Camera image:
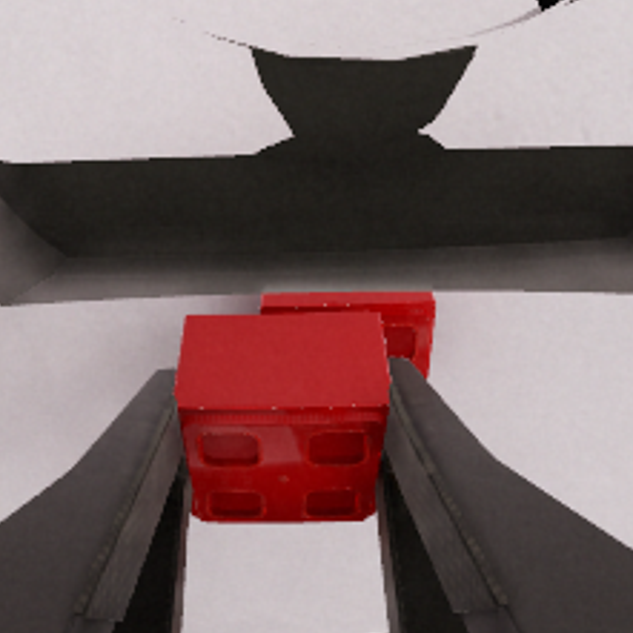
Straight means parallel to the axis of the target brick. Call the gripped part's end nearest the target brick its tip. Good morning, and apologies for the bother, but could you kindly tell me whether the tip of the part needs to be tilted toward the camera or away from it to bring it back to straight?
Away

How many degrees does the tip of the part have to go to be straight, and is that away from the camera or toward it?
10°, away from the camera

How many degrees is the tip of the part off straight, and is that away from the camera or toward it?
10°, toward the camera

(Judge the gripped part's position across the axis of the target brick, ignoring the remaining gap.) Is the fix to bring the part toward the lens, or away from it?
Away from the lens, 6.1 mm.

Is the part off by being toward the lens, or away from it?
Toward the lens, 6.1 mm.

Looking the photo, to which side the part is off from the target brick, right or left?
Left

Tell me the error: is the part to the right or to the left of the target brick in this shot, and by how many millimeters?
To the left, 11.3 millimeters

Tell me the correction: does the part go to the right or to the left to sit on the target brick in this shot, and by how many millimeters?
To the right, 11.3 millimeters
